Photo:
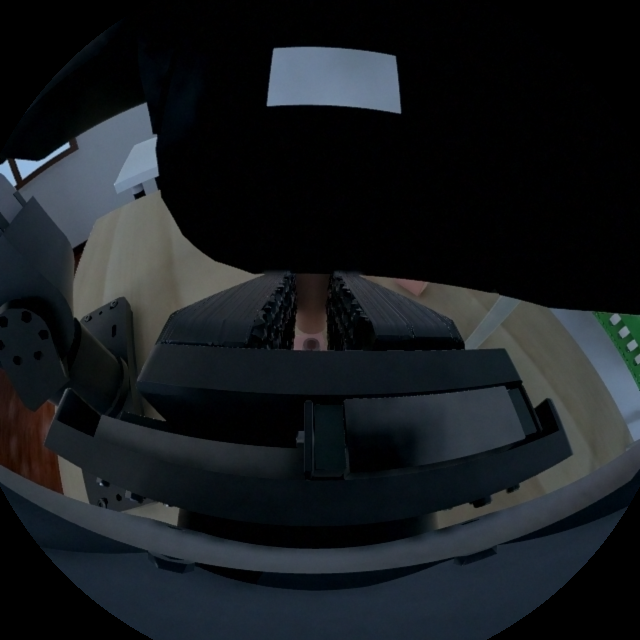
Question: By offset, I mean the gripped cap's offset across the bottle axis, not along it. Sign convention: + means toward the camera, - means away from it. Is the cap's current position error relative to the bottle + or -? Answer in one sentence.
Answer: The error is -.
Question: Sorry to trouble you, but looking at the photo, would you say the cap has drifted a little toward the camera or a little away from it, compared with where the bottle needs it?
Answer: away
